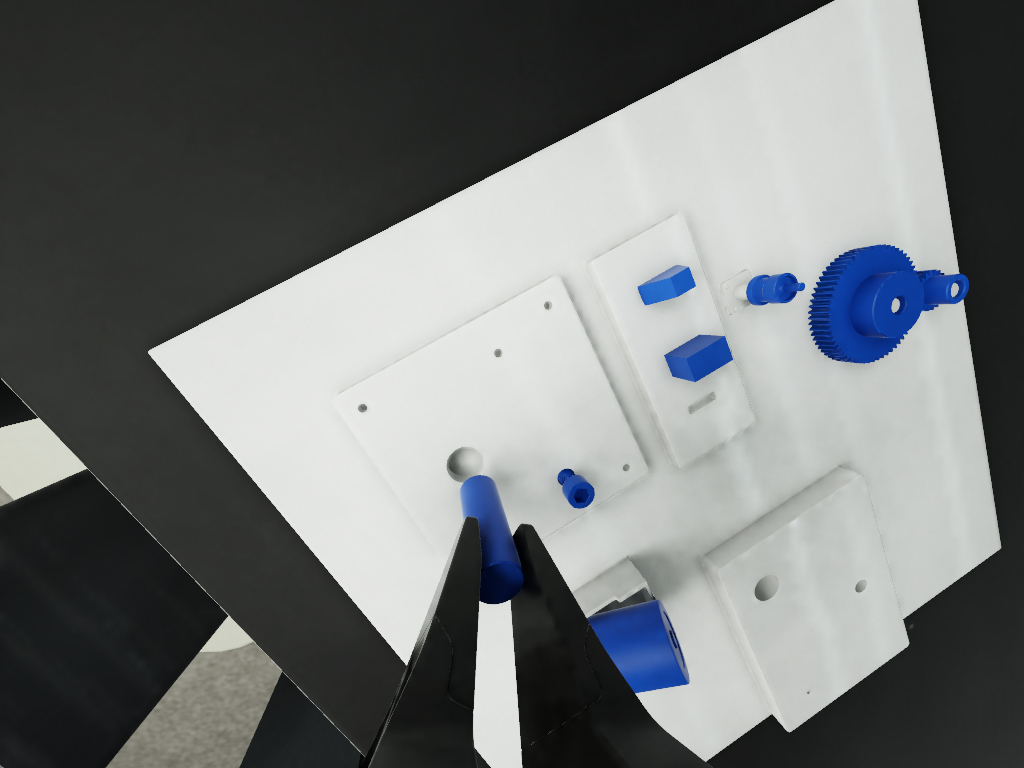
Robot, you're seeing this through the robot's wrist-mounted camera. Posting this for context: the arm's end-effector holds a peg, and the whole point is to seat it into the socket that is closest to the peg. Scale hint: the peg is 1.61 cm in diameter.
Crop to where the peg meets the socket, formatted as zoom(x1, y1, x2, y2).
zoom(400, 390, 620, 610)
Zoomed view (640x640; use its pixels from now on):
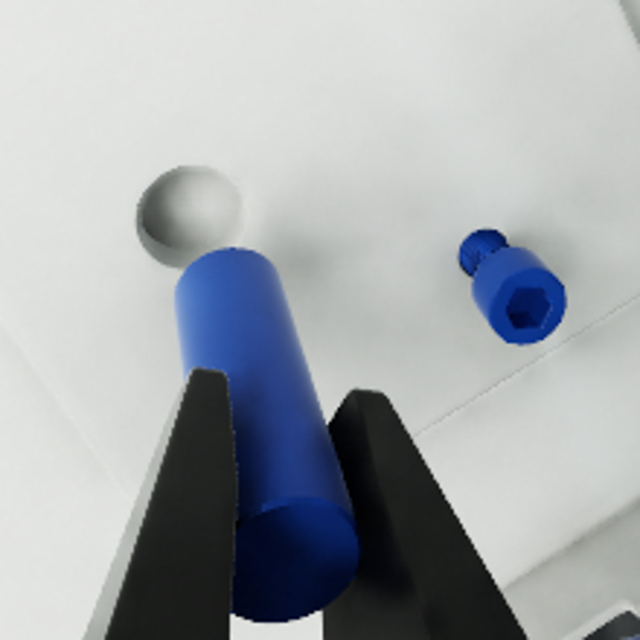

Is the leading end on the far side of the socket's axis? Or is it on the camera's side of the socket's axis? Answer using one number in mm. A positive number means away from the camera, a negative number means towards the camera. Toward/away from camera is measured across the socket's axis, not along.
7.7

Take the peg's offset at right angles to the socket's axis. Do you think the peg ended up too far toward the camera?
No

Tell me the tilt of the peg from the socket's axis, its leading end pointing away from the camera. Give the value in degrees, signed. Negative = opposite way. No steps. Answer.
-6

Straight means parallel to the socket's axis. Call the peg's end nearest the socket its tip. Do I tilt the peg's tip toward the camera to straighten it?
No.

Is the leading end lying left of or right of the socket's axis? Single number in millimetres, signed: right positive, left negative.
2.9

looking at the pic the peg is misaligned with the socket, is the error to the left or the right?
to the right

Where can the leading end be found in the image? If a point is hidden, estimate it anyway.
[228, 294]

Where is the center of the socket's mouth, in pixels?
[192, 218]

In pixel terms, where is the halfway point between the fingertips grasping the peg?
[261, 400]

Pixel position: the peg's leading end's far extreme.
[237, 339]

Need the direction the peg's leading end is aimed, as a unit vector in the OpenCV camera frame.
[-0.21, -0.28, 0.94]

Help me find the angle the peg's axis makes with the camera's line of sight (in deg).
34°

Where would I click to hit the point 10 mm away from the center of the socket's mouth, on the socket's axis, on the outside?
[197, 245]

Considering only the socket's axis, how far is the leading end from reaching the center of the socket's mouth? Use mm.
12.3 mm

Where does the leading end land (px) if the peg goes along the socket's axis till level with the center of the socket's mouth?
[219, 257]

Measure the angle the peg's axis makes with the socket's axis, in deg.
6°
